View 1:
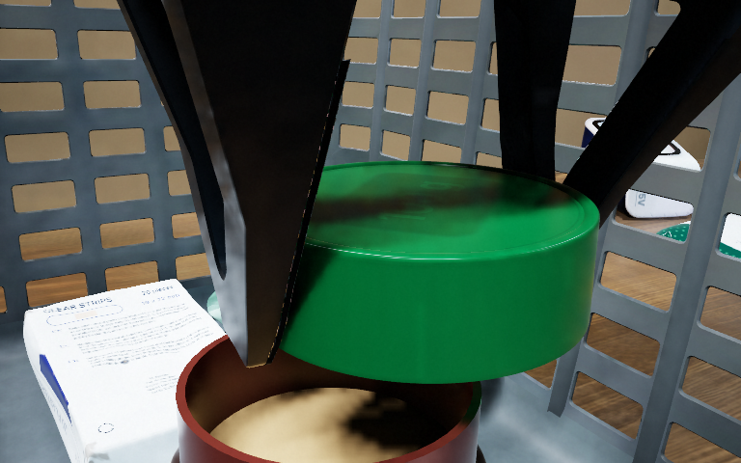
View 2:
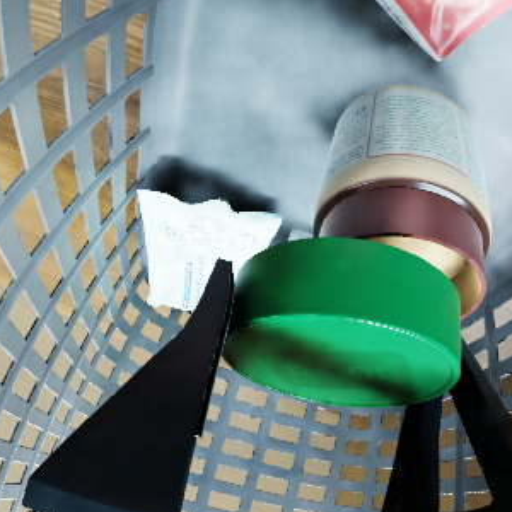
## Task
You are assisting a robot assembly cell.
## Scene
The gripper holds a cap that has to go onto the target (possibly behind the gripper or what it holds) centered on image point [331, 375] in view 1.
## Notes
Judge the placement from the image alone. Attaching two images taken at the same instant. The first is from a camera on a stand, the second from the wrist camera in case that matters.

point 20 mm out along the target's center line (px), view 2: (393, 345)
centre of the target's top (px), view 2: (397, 291)
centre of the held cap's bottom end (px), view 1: (415, 293)
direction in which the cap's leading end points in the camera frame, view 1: [-0.01, 0.95, 0.32]
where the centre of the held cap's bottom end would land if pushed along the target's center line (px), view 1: (412, 358)
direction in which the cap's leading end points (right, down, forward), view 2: [0.15, -0.82, 0.55]

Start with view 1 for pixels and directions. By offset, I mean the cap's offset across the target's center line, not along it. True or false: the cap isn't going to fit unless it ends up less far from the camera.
True

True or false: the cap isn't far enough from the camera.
False

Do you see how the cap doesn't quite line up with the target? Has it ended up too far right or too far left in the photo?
It's ended up too far right.

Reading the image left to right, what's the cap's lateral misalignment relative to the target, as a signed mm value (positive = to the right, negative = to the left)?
+16.4 mm
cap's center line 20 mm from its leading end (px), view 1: (418, 198)
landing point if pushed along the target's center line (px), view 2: (352, 269)
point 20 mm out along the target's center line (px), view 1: (332, 281)
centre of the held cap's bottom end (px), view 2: (345, 309)

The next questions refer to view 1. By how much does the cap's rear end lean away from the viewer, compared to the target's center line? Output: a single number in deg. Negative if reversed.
-1

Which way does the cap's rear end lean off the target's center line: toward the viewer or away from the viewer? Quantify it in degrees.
toward, 1°

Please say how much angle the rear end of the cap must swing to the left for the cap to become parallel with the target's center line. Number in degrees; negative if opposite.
-1

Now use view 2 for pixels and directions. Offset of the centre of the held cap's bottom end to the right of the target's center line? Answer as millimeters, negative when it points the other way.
-15.6

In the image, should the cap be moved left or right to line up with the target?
Right
